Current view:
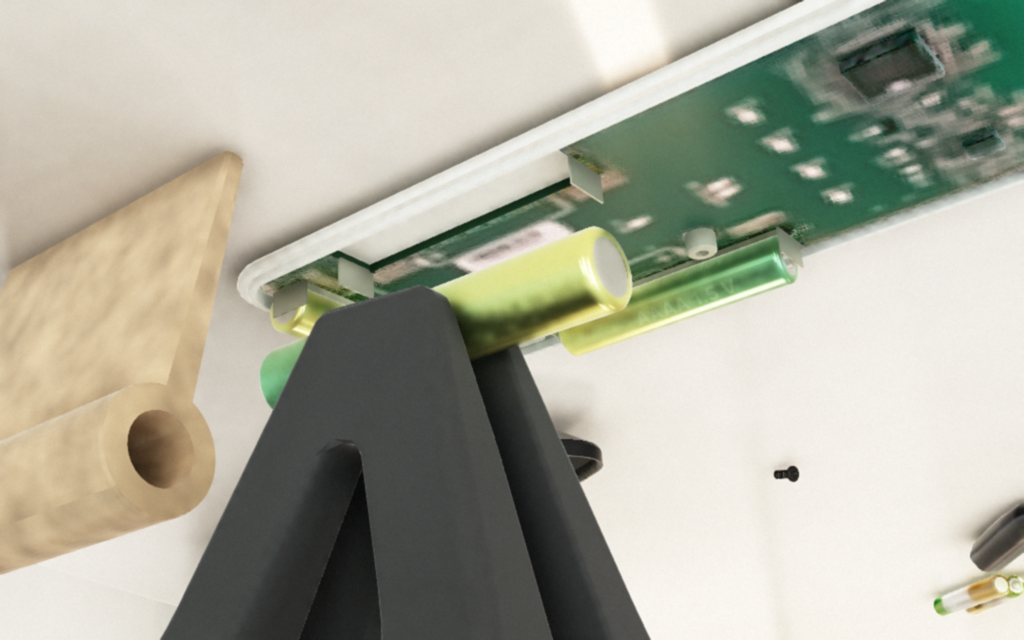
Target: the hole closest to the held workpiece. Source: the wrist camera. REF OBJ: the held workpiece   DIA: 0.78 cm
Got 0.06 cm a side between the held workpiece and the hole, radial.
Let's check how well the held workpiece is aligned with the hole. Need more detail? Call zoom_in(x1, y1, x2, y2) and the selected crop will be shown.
zoom_in(100, 260, 380, 540)
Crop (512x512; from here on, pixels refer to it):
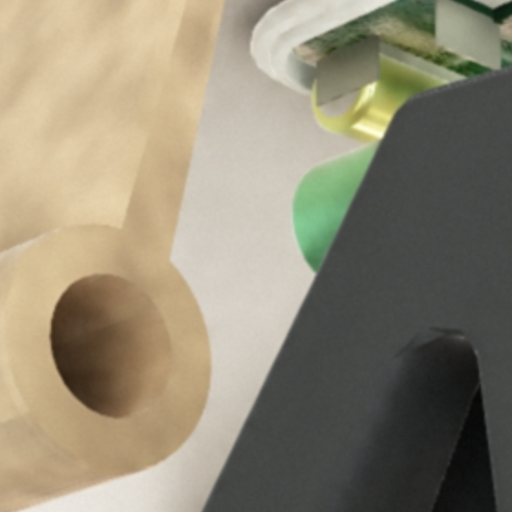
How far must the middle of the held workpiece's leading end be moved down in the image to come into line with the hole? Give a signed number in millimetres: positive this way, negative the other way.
1.7
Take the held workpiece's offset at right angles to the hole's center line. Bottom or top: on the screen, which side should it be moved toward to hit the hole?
bottom
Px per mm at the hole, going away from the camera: 13.0
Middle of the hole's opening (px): [112, 345]
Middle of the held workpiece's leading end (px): [327, 232]
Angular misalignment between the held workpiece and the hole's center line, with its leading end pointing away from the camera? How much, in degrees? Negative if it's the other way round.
0
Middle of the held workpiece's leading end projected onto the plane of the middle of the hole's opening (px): [129, 309]
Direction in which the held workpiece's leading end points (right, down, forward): [-0.80, 0.28, 0.53]
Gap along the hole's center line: 17.6 mm
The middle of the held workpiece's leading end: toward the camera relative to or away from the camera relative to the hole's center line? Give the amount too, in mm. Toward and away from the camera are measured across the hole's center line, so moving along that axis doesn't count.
Away, 2.3 mm
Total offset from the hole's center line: 2.8 mm
